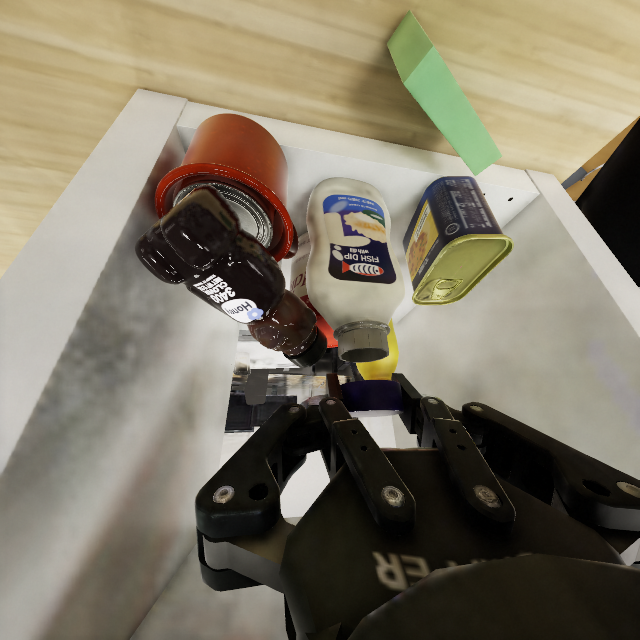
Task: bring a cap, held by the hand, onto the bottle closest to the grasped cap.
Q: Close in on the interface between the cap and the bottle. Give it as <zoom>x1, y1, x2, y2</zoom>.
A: <zoom>310, 310, 420, 420</zoom>
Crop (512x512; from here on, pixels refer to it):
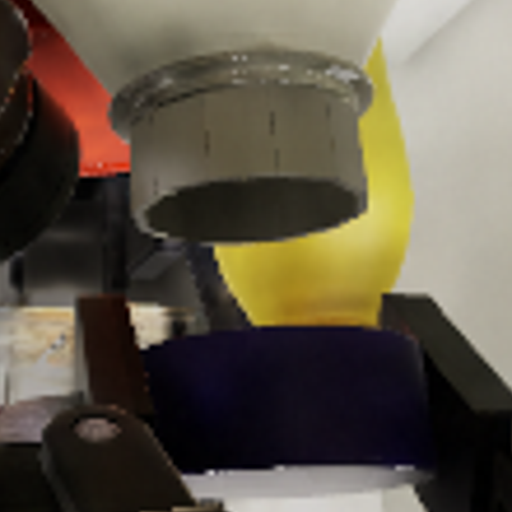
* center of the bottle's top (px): (249, 213)
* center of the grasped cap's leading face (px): (267, 355)
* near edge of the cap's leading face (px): (263, 320)
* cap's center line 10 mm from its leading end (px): (274, 430)
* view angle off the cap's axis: 78 degrees
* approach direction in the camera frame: [-0.02, -0.90, 0.44]
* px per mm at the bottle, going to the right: 6.8
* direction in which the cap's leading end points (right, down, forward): [-0.01, -0.89, 0.47]
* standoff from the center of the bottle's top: 21.2 mm
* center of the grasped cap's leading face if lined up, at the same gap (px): (264, 358)
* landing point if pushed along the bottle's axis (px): (251, 209)
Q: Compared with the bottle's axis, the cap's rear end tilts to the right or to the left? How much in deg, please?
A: 0 degrees
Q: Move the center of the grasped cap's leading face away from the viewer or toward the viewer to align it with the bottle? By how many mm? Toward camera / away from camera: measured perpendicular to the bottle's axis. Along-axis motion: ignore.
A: Unclear from this view: somewhere between 5.0 mm toward and 6.0 mm away. A closer look or another angle would help.
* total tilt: 2 degrees
